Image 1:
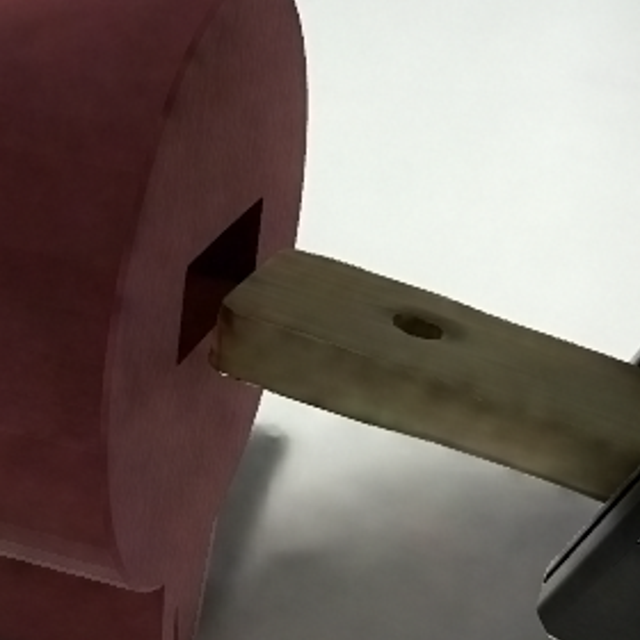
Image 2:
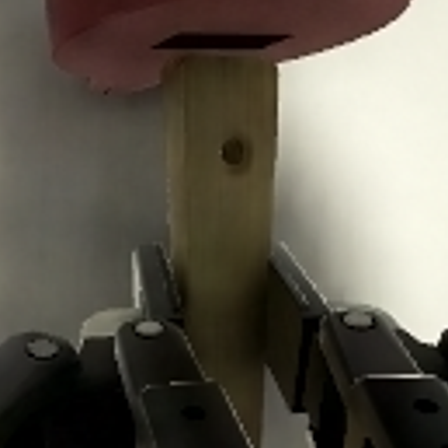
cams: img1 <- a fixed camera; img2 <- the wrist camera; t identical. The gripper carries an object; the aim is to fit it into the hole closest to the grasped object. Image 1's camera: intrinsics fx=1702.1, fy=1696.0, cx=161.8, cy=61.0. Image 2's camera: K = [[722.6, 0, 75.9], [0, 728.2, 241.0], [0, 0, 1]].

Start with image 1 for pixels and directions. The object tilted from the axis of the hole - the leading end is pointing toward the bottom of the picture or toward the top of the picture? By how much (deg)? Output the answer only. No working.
Up, 6°
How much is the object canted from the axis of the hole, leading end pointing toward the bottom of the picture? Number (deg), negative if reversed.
-6
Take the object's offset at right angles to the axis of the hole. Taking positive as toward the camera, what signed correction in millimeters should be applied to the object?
+2 mm
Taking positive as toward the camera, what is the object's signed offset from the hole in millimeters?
-2 mm
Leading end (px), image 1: (243, 301)
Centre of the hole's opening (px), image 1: (222, 275)
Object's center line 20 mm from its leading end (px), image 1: (416, 358)
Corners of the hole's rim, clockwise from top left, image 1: (185, 266), (263, 194), (254, 283), (176, 368)
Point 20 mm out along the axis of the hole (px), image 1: (400, 311)
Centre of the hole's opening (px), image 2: (222, 41)
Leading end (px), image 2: (220, 57)
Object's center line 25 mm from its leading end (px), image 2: (222, 180)
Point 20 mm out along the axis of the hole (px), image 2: (233, 141)
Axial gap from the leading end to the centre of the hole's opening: 2 mm
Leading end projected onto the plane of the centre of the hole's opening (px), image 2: (219, 45)
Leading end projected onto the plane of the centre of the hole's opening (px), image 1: (223, 297)
